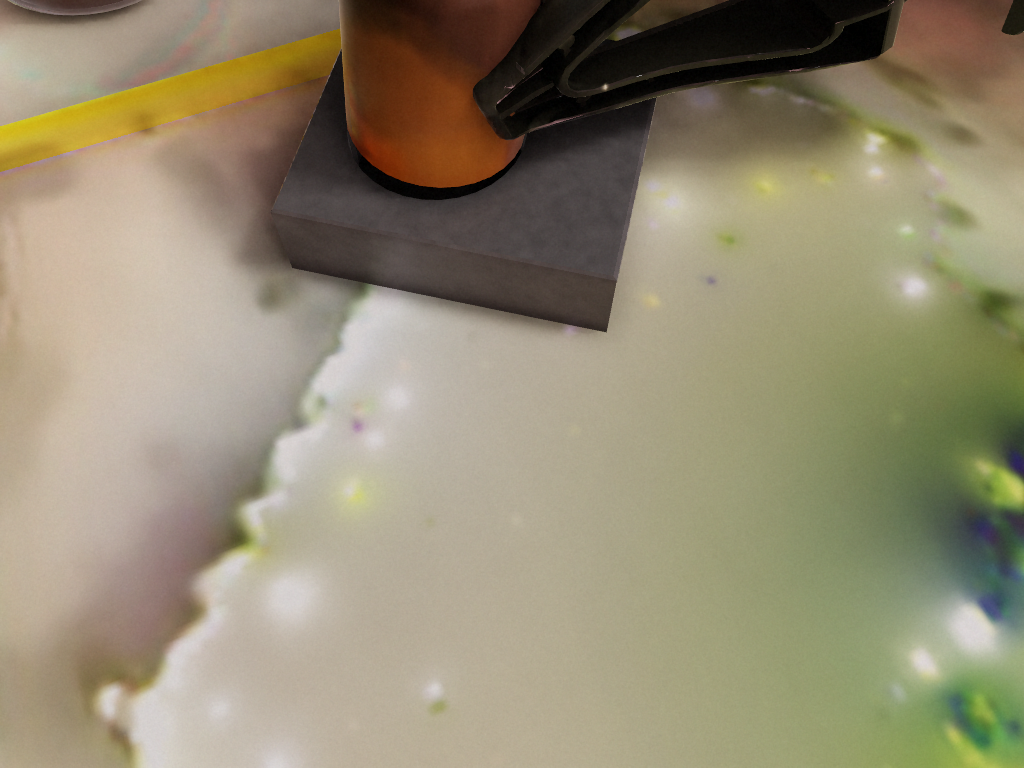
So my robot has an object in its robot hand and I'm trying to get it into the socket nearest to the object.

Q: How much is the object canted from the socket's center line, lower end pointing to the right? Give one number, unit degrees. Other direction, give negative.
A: -6
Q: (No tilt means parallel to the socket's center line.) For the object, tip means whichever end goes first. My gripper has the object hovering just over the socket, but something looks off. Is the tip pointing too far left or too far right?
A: Too far left.
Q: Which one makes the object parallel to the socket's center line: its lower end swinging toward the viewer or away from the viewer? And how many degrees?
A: away, 2°
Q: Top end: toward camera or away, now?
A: away
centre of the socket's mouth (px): (437, 127)
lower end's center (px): (436, 118)
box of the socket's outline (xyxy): [347, 60, 526, 199]
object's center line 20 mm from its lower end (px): (441, 32)
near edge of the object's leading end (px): (444, 187)
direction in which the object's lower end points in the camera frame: [-0.11, 0.48, 0.87]
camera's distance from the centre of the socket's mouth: 18.2 cm
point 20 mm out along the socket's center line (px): (429, 47)
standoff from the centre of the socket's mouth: 3.0 mm
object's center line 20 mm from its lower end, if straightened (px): (428, 36)
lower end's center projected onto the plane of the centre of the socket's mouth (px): (438, 129)
